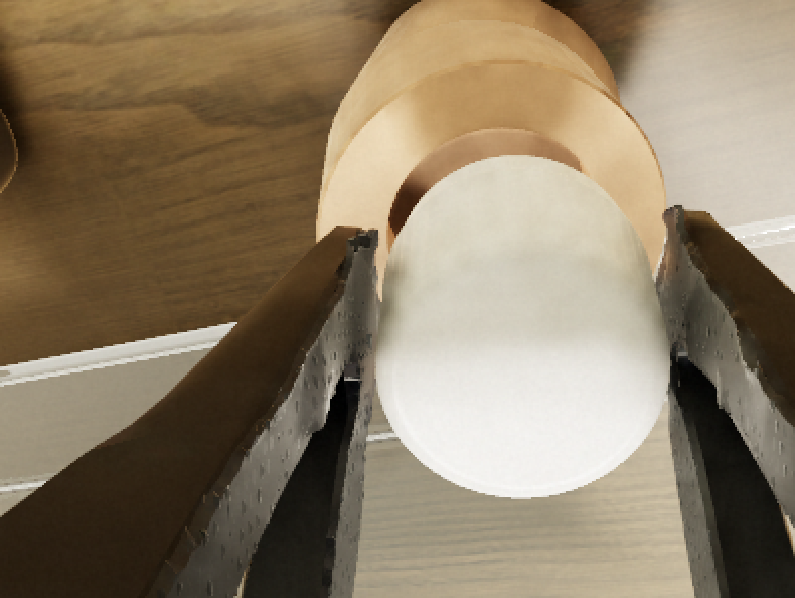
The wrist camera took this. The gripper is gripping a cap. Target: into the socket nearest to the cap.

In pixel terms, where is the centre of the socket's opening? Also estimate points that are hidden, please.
[497, 231]
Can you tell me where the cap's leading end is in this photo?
[516, 265]
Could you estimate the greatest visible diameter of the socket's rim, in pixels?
220
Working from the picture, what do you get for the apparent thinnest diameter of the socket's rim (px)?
198
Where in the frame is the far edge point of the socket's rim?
[526, 324]
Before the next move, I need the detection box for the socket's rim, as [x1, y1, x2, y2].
[387, 128, 604, 330]
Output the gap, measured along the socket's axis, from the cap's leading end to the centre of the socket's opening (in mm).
17.6
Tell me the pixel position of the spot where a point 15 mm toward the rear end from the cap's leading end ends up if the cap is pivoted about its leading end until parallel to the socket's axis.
[540, 338]
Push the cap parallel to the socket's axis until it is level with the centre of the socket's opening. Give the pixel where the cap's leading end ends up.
[495, 201]
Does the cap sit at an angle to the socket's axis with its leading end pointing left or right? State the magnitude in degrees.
7 deg right
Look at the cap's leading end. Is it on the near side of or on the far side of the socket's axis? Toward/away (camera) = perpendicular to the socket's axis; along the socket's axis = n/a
near side
